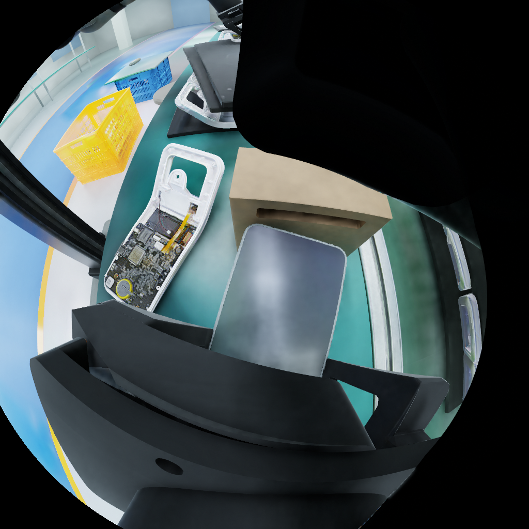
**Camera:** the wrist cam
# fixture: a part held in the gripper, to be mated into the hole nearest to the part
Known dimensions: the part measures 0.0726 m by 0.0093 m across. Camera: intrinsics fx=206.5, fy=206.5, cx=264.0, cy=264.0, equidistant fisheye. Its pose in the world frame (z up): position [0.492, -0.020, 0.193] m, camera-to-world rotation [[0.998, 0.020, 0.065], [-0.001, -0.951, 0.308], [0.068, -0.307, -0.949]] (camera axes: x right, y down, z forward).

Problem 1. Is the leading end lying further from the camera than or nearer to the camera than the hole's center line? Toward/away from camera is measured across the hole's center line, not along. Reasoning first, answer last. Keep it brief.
Leading end at (298, 236), hole at (313, 218)
Gap along the axis ≈ 8.3 mm
Pushed straight in, it lands at (298, 226)
Its miss has a component of 7.6 px further from the camera
Scale that way ≈ 0.73 px/mm
Offset = 7.6 / 0.73 = 10.4 mm
=> further
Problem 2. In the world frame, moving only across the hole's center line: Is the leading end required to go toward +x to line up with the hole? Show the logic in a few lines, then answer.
Move to the right ≈ 10.3 mm, along [0.96, -0.05, 0.26]
Move further from the camera ≈ -10.4 mm, along [0.26, -0.01, -0.97]
x: 10.3 × 0.96 + -10.4 × 0.26 = 7.2 mm
=> yes
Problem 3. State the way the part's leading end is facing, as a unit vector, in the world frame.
[0.26, 0.96, 0.04]
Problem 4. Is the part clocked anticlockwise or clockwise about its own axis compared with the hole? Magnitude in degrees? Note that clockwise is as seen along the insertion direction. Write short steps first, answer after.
Across its leading end, its midline runs from (253, 224) to (341, 249)
Matched to the hole, that would run from (253, 224) to (341, 250)
So it's rolled about 0°
=> 0°
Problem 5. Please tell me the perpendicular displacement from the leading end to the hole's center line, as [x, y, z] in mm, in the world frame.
[7.2, -0.4, 12.7]
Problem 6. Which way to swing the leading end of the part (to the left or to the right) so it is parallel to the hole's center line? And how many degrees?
12° left
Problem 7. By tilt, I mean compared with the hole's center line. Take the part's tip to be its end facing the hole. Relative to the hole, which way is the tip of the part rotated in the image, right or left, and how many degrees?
Right, 12 degrees
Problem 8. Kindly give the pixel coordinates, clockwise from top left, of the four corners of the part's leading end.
(253, 221), (343, 247), (339, 251), (253, 227)
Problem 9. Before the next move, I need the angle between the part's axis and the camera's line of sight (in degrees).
64
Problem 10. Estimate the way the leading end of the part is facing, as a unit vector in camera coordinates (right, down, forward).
[0.26, -0.92, 0.28]
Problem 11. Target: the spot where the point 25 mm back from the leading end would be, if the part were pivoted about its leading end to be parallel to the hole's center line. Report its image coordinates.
(298, 271)
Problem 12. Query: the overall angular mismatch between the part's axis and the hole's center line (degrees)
12
